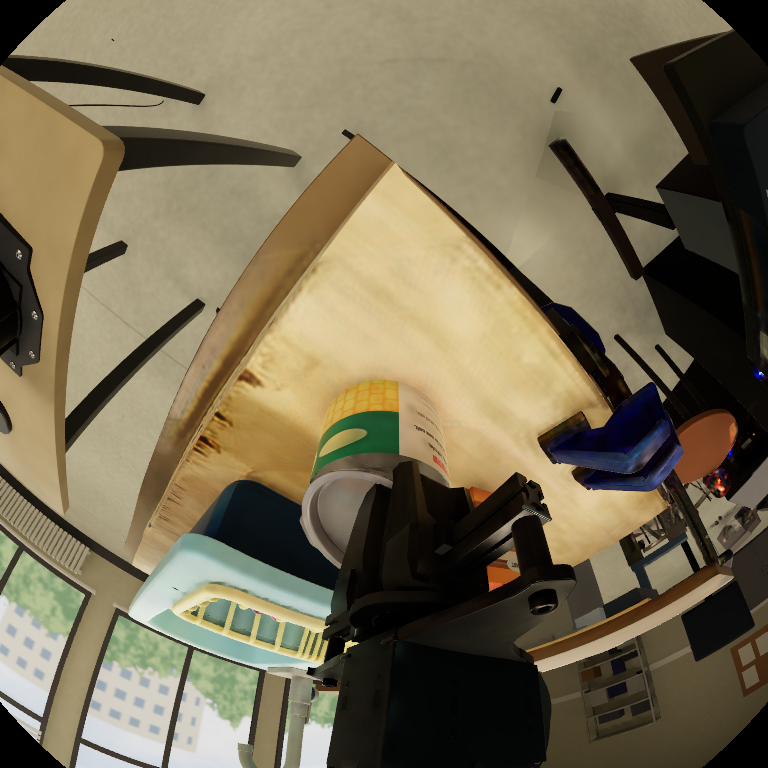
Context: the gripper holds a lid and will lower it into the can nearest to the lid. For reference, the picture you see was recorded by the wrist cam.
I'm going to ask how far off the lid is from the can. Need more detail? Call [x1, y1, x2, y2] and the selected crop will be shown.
[290, 420, 510, 640]
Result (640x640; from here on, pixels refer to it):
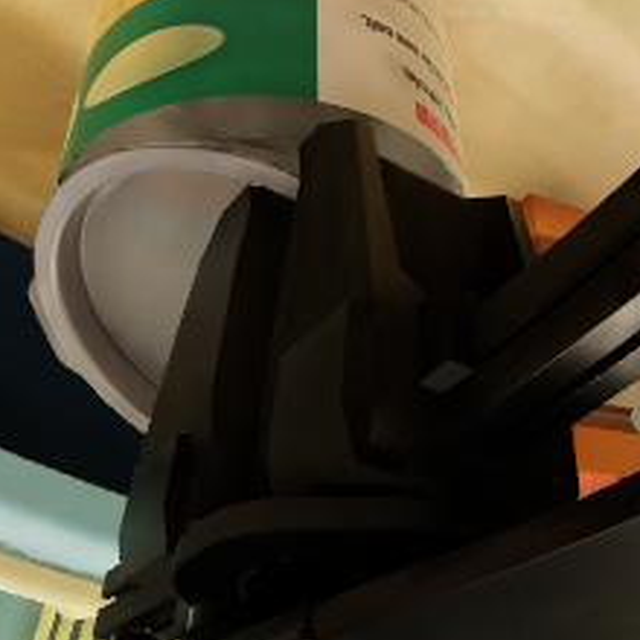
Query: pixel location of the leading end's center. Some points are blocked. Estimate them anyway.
(255, 302)
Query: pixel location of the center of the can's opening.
(261, 231)
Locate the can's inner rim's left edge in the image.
(61, 218)
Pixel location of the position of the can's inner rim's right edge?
(461, 235)
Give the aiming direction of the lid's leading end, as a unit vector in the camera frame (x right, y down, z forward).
[0.35, -0.30, 0.89]
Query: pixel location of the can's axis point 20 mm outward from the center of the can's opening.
(256, 340)
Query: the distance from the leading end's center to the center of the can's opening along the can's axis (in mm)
12.9
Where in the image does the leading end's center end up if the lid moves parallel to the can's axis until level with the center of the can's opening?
(258, 234)
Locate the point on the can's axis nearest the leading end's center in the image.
(258, 299)
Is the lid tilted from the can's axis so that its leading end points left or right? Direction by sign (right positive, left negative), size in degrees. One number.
+19
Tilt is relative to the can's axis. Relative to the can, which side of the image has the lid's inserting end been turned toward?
Right
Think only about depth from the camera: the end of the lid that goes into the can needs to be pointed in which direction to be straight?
Toward the camera
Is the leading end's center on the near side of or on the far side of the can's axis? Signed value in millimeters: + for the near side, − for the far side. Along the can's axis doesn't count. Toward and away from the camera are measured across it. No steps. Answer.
-1.0
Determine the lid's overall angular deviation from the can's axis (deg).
24
